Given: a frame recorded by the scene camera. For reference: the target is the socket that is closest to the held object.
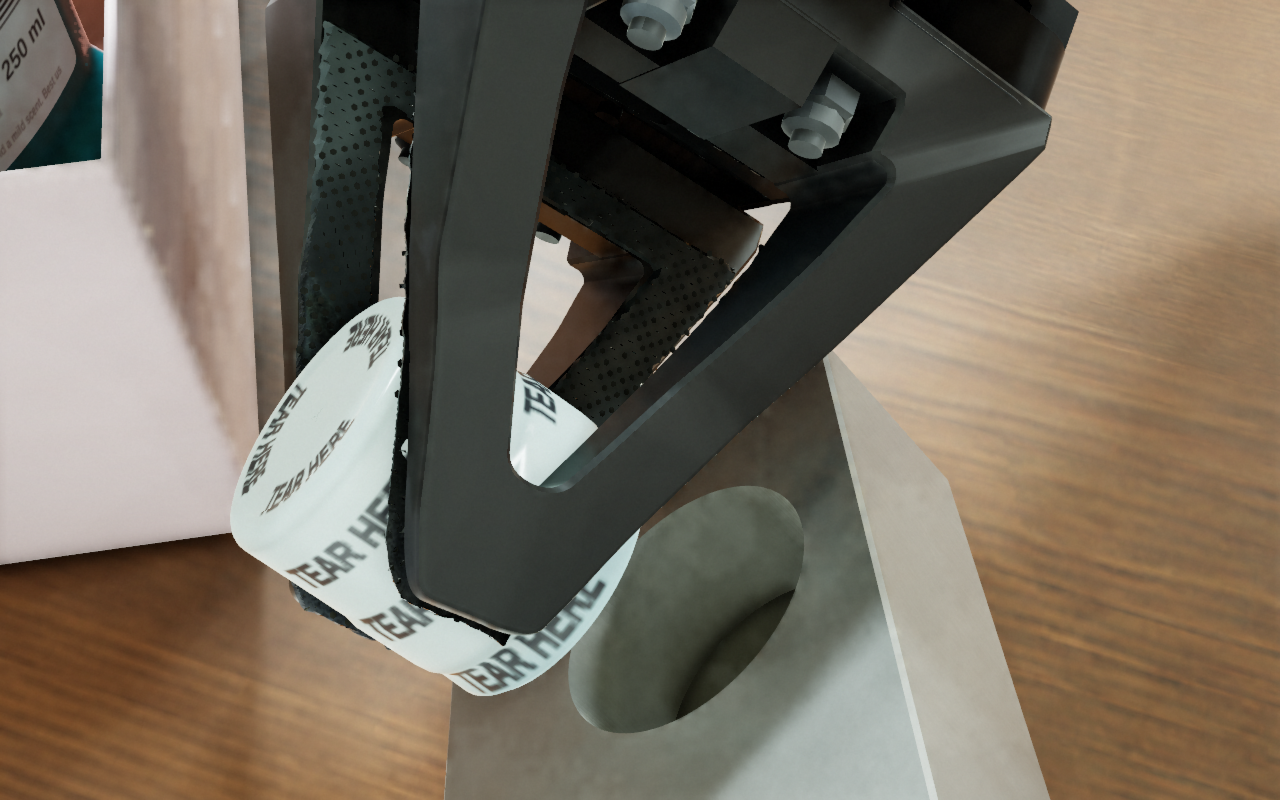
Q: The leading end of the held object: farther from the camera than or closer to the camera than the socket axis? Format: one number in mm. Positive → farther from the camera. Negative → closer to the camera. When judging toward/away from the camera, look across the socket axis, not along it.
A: 2

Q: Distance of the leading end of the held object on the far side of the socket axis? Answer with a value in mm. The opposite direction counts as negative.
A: 2

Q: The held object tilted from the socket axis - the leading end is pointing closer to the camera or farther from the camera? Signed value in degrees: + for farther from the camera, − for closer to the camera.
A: -3.3

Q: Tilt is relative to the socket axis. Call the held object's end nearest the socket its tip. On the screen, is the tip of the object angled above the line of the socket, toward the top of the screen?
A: Yes

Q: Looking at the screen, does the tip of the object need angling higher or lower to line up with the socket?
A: Lower
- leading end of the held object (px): (551, 572)
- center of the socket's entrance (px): (682, 604)
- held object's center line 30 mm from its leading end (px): (335, 427)
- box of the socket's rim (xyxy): [568, 486, 803, 733]
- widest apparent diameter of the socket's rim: 298 px
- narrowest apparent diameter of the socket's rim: 166 px
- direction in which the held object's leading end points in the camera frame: [0.72, 0.55, 0.42]
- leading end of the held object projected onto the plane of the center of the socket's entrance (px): (633, 645)
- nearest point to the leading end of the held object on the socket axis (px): (602, 529)
